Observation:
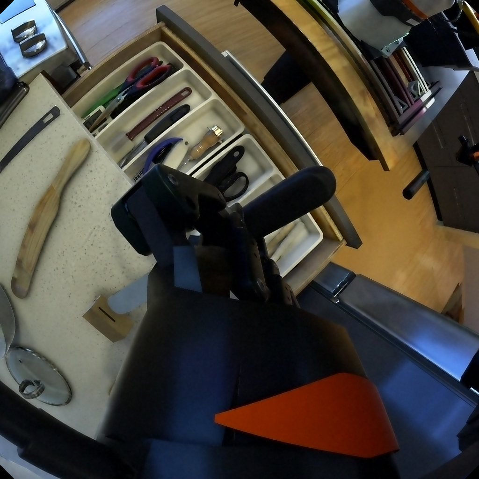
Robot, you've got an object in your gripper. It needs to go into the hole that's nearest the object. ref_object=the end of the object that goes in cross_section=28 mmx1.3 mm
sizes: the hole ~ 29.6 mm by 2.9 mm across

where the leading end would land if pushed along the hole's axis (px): (107, 312)
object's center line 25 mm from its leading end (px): (120, 303)
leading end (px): (111, 309)
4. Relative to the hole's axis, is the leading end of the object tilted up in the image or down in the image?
down
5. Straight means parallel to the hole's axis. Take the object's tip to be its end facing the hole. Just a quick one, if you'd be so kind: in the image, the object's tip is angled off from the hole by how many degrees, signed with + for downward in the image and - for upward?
+5°
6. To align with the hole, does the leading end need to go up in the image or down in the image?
down
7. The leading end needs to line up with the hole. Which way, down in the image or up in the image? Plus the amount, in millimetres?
3.1 mm down
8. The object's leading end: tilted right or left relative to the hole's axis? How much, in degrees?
6° left
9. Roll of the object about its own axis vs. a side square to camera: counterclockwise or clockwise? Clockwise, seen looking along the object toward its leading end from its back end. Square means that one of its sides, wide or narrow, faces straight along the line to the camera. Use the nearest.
counterclockwise
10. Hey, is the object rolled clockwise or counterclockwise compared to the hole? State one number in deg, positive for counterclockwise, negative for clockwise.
-4
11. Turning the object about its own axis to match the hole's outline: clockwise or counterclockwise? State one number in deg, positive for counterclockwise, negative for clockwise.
4
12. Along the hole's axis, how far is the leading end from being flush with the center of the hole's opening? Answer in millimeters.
Can't tell exactly at this size: about 0 to 24 mm. A closer look would settle it.
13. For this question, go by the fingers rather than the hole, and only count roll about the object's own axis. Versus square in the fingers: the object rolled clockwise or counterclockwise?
clockwise
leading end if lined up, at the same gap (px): (111, 311)
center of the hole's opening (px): (107, 314)
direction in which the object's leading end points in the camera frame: [-0.81, 0.48, 0.34]
